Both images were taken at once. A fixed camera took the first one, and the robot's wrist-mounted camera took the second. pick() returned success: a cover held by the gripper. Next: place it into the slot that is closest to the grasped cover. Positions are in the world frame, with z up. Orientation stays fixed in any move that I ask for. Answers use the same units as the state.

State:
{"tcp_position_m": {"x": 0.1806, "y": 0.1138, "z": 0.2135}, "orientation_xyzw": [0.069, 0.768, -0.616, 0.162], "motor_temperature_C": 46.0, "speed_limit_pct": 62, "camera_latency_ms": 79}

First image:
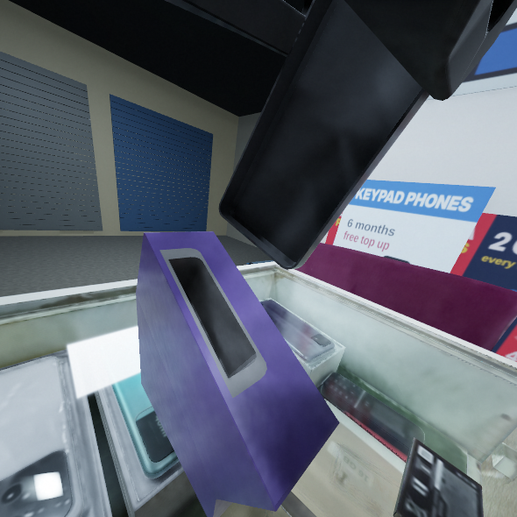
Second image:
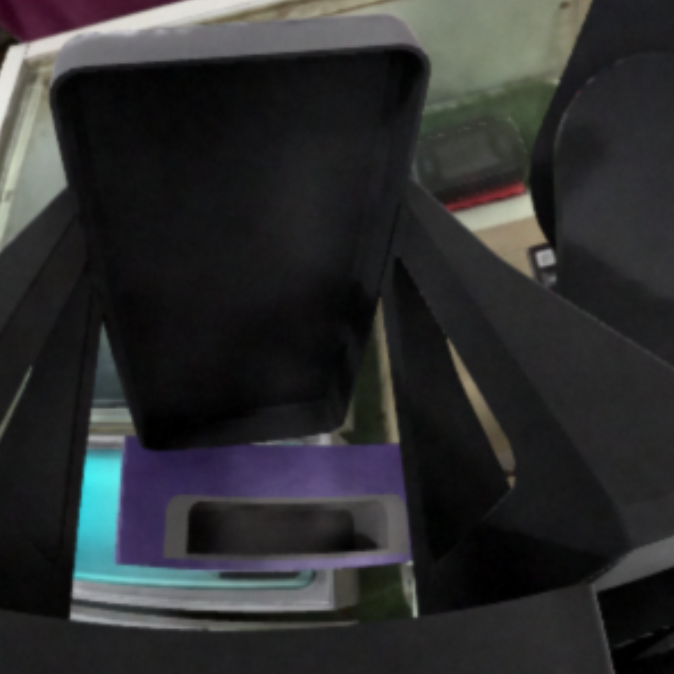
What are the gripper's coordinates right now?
{"x": 0.1806, "y": 0.1138, "z": 0.2135}

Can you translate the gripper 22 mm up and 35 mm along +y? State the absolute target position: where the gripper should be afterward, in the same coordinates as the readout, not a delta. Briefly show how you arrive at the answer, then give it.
Now at {"x": 0.1806, "y": 0.1138, "z": 0.2135}
Move by {"x": 0.0000, "y": 0.0350, "z": 0.0220}
x: 0.1806 + 0.0000 = 0.1806
y: 0.1138 + 0.0350 = 0.1488
z: 0.2135 + 0.0220 = 0.2355
So: {"x": 0.1806, "y": 0.1488, "z": 0.2355}

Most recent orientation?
[0.069, 0.768, -0.616, 0.162]
